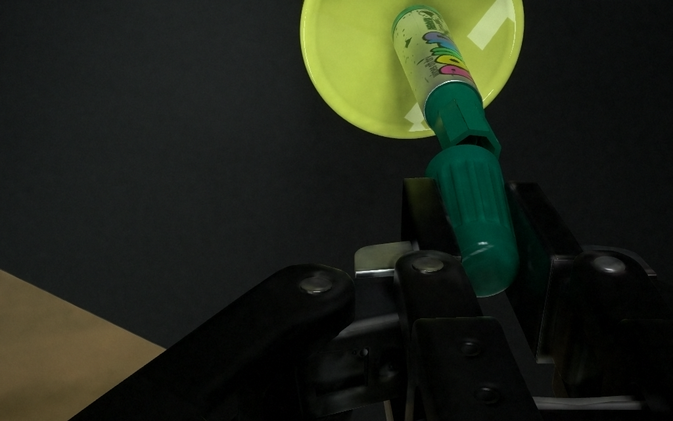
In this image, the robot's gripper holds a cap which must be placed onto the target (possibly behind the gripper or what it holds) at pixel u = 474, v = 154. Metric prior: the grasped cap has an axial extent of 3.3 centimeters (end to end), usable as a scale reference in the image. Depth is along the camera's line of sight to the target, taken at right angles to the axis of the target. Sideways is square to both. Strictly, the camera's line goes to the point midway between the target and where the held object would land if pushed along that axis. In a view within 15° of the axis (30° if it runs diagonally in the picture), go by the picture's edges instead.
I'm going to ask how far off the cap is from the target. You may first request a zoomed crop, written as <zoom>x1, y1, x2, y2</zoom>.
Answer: <zoom>350, 100, 570, 320</zoom>
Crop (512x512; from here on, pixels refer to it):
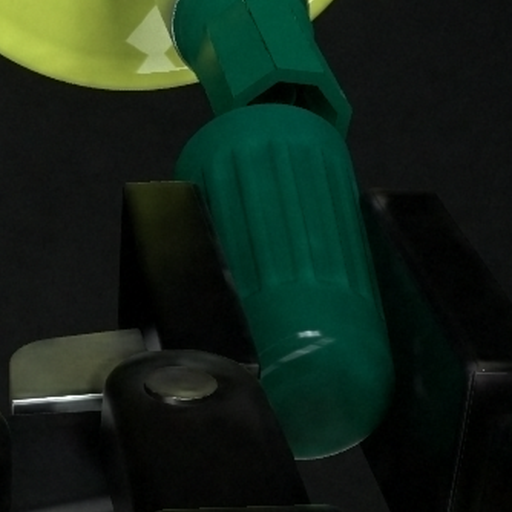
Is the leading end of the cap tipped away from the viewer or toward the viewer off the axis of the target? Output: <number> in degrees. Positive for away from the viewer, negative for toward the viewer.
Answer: -10
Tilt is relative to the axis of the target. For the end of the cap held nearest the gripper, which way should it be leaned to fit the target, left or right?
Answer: right
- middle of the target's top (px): [288, 126]
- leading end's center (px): [260, 176]
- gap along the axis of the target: 9 mm
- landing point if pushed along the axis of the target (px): [244, 137]
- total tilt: 11 degrees
